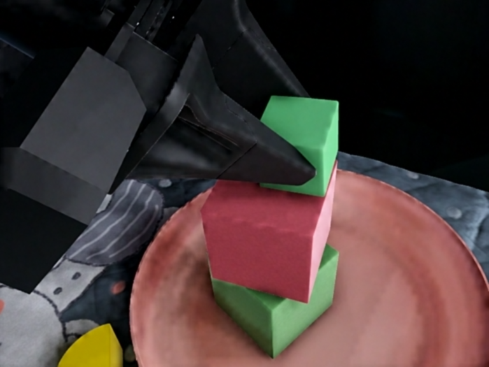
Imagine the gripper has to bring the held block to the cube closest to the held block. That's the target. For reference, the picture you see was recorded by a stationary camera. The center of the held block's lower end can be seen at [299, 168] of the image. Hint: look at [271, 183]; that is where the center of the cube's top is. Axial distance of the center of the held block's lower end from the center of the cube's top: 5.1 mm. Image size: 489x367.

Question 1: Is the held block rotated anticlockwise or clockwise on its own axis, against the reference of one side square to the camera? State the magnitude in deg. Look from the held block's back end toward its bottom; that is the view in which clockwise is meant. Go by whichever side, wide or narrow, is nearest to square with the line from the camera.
18° clockwise
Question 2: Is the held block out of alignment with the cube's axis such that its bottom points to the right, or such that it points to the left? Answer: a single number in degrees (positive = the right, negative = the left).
5
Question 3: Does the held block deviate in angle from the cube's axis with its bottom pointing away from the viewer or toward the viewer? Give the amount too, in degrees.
6° away
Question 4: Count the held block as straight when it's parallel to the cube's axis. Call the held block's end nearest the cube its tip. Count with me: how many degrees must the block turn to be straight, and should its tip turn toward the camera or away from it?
6 degrees, toward the camera.
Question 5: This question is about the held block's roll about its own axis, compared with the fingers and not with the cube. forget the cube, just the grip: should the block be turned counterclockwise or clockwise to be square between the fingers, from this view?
counterclockwise
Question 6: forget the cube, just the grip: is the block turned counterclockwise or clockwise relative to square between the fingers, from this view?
clockwise
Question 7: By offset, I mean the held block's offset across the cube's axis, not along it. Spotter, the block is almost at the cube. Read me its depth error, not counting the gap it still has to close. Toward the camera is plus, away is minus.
-4.6 mm
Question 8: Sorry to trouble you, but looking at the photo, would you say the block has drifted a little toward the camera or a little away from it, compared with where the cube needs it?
away
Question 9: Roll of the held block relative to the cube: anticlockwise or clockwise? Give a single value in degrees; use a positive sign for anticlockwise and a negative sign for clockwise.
0
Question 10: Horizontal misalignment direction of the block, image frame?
right
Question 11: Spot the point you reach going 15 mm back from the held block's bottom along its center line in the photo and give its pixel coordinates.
[297, 144]
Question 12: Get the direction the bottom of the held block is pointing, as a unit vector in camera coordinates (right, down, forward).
[0.15, 0.65, 0.74]
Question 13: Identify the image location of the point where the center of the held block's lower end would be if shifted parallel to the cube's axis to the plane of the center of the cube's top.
[299, 176]
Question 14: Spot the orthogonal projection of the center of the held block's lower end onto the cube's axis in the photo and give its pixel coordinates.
[271, 174]
